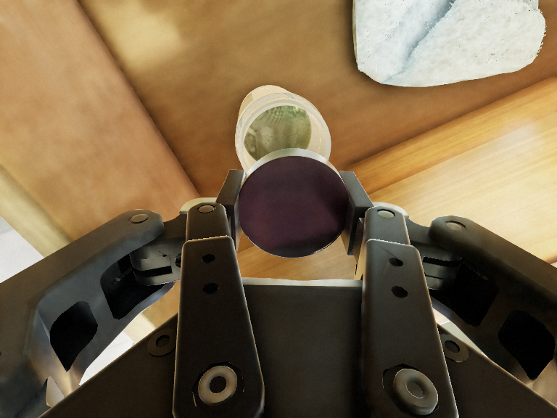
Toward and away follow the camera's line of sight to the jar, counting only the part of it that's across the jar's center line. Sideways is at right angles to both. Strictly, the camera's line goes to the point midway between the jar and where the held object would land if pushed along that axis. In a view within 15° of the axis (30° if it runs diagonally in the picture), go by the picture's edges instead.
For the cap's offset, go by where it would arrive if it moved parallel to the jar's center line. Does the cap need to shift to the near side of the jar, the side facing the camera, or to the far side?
near
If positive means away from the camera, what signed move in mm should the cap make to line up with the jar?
-19.3 mm
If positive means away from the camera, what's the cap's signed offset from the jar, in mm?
+19.3 mm
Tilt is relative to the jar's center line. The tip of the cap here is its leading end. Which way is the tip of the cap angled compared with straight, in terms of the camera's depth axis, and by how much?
Away from the camera, 3°
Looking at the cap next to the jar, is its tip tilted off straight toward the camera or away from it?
Its tip is tilted off away from the camera.
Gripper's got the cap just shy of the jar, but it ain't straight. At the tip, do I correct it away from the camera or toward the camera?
Toward
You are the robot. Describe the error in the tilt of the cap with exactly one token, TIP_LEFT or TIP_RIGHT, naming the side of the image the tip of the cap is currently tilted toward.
TIP_RIGHT
